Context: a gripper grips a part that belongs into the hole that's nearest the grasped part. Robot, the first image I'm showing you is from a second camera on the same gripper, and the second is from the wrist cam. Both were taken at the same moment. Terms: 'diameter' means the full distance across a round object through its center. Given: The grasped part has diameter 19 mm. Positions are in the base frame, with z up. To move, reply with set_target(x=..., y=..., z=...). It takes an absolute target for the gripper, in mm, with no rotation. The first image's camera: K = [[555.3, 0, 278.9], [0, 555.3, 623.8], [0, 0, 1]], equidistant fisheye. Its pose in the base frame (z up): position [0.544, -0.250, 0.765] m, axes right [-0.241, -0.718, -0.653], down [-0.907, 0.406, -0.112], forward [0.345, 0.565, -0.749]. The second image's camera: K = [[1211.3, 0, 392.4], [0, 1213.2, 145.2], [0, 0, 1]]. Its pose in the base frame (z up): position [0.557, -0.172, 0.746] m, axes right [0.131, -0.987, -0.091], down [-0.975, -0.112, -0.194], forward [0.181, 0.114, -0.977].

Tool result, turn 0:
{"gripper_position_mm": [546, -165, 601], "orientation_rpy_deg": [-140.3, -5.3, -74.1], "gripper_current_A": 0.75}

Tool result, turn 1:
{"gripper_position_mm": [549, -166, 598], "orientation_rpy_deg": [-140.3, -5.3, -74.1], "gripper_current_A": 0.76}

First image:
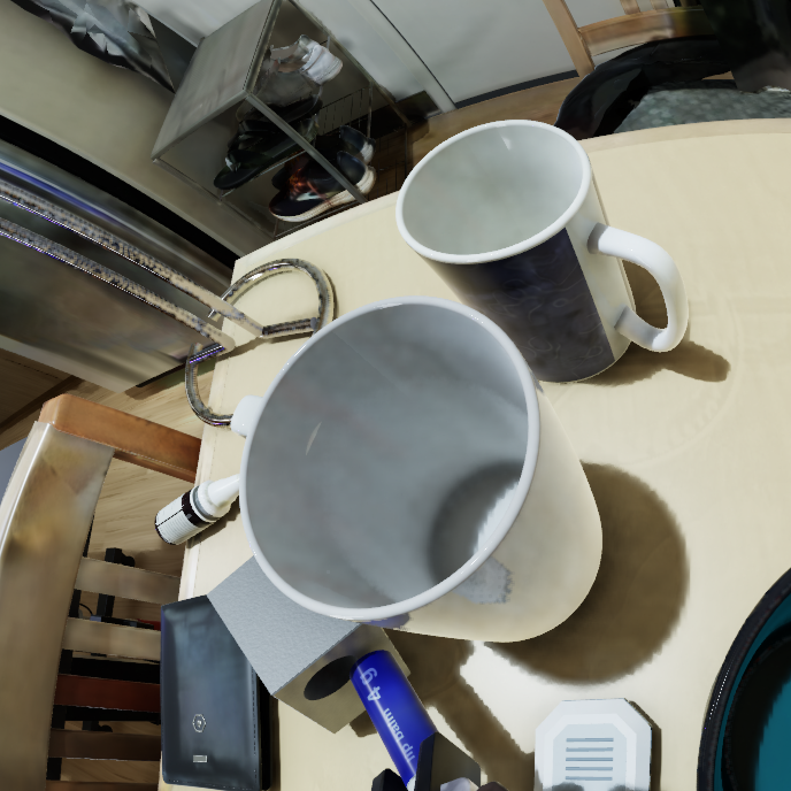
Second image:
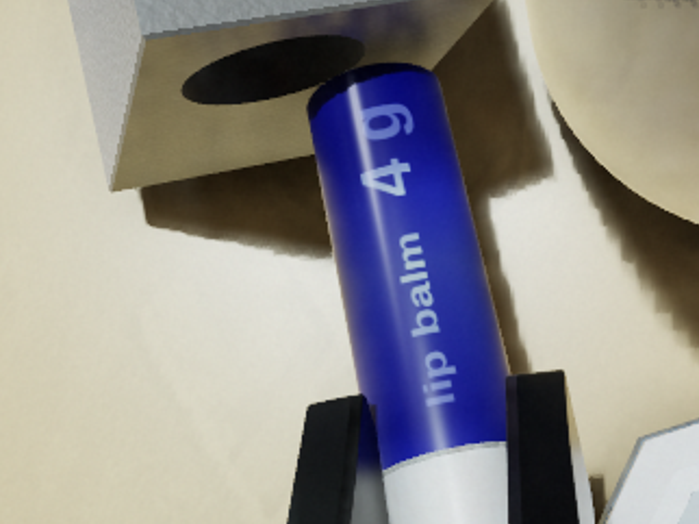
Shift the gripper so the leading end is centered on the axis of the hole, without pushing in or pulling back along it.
set_target(x=545, y=-156, z=609)
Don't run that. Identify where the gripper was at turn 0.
[546, -165, 601]
